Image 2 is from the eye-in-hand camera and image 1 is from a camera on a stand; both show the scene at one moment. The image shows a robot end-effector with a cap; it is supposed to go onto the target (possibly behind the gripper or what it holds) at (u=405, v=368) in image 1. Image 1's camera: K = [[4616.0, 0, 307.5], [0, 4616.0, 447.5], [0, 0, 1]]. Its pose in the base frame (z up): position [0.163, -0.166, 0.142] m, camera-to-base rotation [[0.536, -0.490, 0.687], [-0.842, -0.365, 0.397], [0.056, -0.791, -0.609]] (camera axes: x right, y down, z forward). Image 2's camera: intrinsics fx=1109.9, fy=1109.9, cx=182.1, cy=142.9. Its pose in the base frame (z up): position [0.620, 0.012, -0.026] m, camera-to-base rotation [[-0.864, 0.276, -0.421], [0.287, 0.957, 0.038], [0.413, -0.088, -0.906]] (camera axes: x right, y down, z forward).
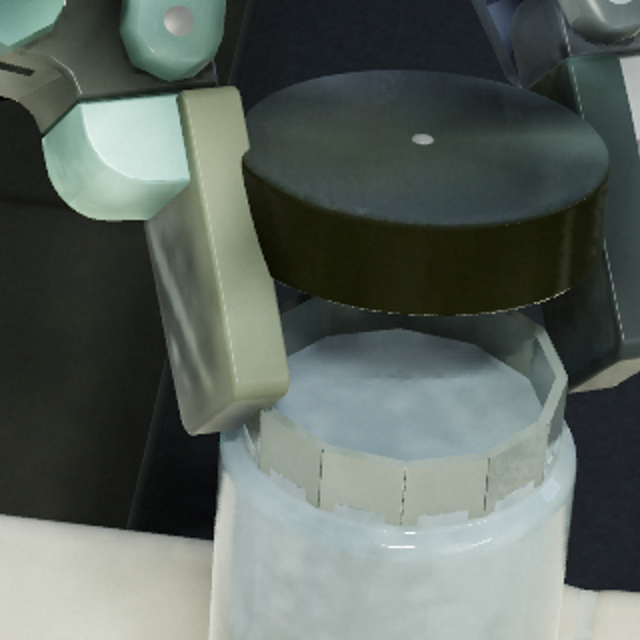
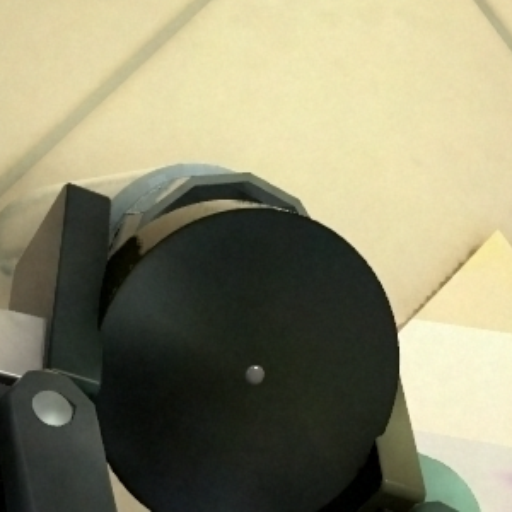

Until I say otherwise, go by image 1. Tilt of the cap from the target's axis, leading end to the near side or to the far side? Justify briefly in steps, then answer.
Leading end at (416, 236)
10 mm back along its center line: (421, 158)
If it were straight, that would be at (422, 165)
The difference has a component of 8.3 px to the far side
At about 4.77 px/mm, that's 8.3 / 4.77 = 1.7 mm
Its tail end leans asin(1.7 / 10) = 10° that way, so its leading end points to the near side
So: Near side
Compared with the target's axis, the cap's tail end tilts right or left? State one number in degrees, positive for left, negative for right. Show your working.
Leading end at (416, 236)
10 mm back along its center line: (421, 158)
If it were straight, that would be at (422, 165)
The difference has a component of 1.4 px left
At about 8.55 px/mm, that's 1.4 / 8.55 = 0.2 mm
Its tail end leans asin(0.2 / 10) = 1° that way, so its leading end points right
So: 1
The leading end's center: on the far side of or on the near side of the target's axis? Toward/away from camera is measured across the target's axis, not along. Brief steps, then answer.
Image 1: leading end at (416, 236), target at (405, 368)
Image 2: leading end at (222, 353), target at (231, 293)
Let g be the gap along the axis, d the offset away from image 1's camera, and s the offset to the right in image 1
s ≈ -0.1 mm
In image 1 it looks 15.7 mm out along the axis: 0.8 g + 0.59 d = 15.7
In image 2 it looks -0.7 mm out along the axis: 0.45 g - 0.55 d - 0.7 s = -0.7
Solving: g = 11.6 mm, d = 10.9 mm
So: Far side
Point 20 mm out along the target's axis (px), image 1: (417, 229)
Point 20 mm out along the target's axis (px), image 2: (296, 297)
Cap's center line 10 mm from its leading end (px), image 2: (247, 370)
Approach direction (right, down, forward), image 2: [-0.41, 0.09, 0.91]
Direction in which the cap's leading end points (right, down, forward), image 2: [-0.31, -0.05, 0.95]
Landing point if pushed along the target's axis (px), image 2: (188, 347)
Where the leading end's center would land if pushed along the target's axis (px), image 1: (409, 314)
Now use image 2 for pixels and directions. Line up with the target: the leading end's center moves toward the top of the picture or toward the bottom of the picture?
Up
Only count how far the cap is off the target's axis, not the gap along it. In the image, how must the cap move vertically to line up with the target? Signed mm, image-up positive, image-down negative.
+9.0 mm
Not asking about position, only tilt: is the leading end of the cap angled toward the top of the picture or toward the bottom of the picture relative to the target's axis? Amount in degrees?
Up, 9 deg
